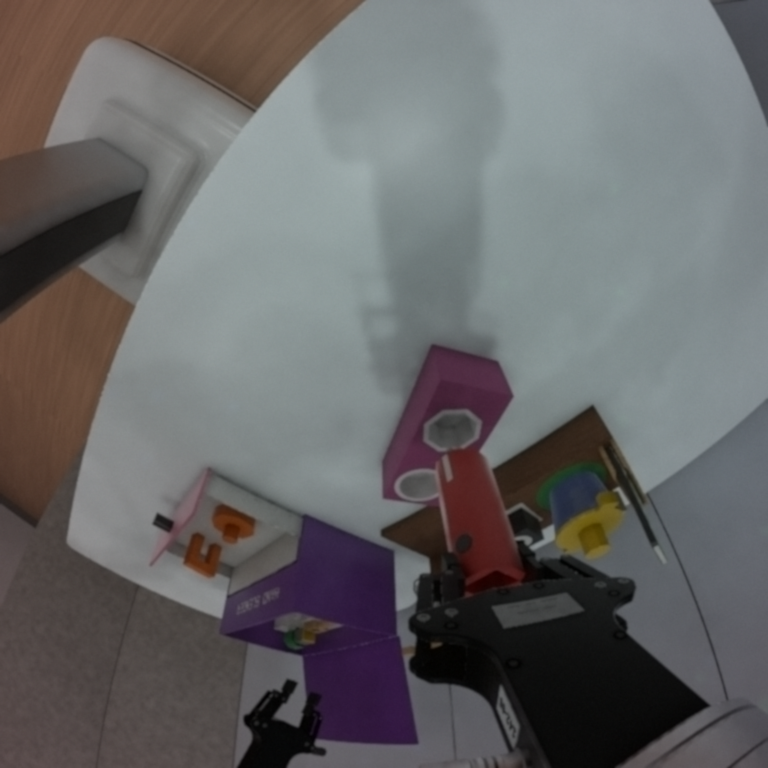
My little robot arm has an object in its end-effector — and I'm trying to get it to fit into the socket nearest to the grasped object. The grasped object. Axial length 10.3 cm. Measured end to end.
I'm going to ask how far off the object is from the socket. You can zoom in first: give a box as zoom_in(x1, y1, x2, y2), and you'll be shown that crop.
zoom_in(320, 340, 650, 670)
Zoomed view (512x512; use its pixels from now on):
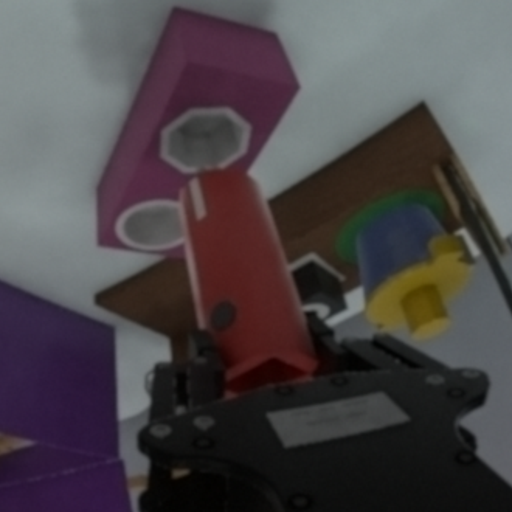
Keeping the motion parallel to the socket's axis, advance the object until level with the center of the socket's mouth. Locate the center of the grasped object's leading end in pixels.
(205, 141)
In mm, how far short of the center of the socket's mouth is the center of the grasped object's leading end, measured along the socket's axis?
21.2 mm
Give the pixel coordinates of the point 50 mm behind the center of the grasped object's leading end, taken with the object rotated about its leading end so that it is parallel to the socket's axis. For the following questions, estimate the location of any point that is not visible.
(231, 269)
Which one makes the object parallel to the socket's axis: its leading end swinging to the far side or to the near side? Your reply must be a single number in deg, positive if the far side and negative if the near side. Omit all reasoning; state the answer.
-6
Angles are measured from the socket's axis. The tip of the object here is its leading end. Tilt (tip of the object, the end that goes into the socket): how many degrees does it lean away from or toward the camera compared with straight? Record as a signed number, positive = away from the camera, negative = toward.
6°
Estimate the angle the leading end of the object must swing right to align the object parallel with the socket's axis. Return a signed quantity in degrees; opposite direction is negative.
2
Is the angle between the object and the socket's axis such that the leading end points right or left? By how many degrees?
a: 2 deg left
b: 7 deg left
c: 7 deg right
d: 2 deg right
a
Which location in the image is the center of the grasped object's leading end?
(212, 174)
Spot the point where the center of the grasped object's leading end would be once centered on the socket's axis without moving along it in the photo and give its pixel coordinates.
(212, 175)
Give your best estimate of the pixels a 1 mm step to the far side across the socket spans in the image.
1.5
